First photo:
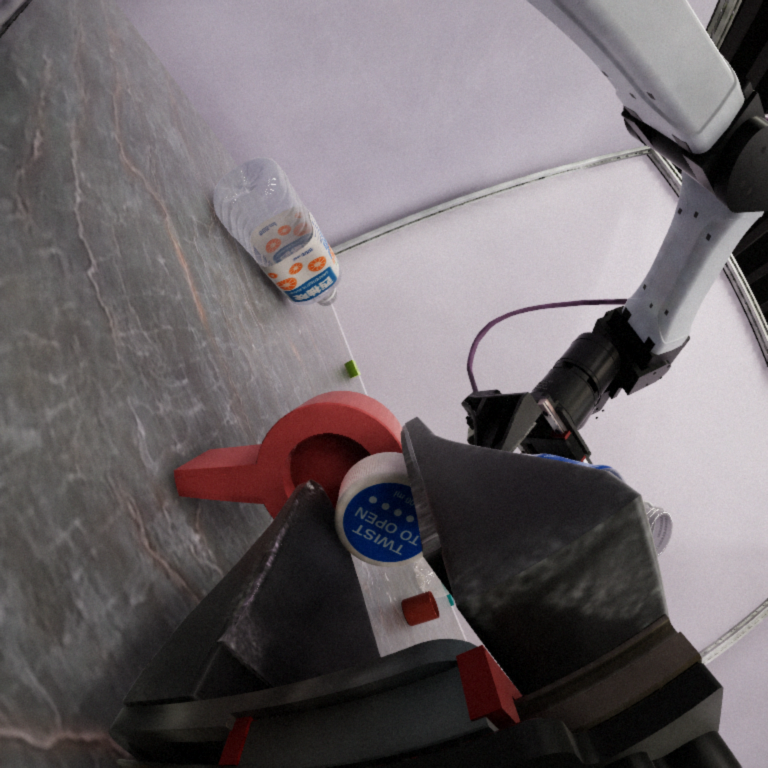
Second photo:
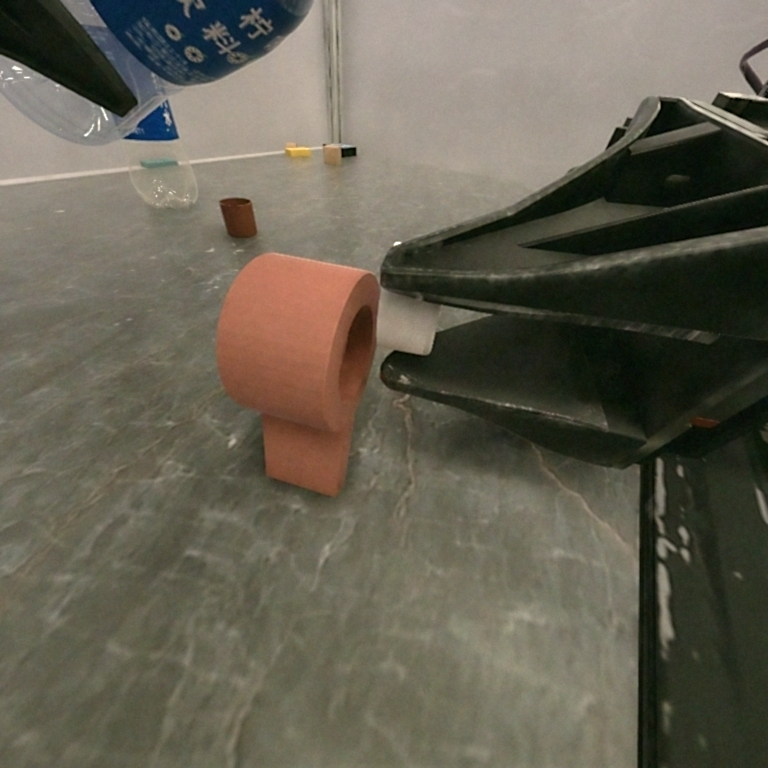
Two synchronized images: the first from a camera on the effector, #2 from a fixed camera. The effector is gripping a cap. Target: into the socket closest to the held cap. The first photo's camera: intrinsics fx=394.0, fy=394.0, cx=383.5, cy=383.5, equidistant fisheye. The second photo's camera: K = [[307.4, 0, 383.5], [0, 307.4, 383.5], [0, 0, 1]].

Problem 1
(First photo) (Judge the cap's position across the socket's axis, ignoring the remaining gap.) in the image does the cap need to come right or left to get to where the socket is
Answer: left

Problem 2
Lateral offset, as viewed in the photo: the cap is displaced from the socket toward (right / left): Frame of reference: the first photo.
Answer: Right

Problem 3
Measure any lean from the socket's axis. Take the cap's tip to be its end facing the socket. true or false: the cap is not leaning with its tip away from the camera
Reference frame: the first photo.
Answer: true

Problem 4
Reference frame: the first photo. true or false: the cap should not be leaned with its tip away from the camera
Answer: false

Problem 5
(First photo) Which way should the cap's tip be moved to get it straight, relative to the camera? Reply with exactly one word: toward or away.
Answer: away

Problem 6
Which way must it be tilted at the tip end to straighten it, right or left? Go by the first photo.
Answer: right

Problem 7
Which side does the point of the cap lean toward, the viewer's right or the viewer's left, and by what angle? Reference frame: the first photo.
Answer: The viewer's left, 2.0°
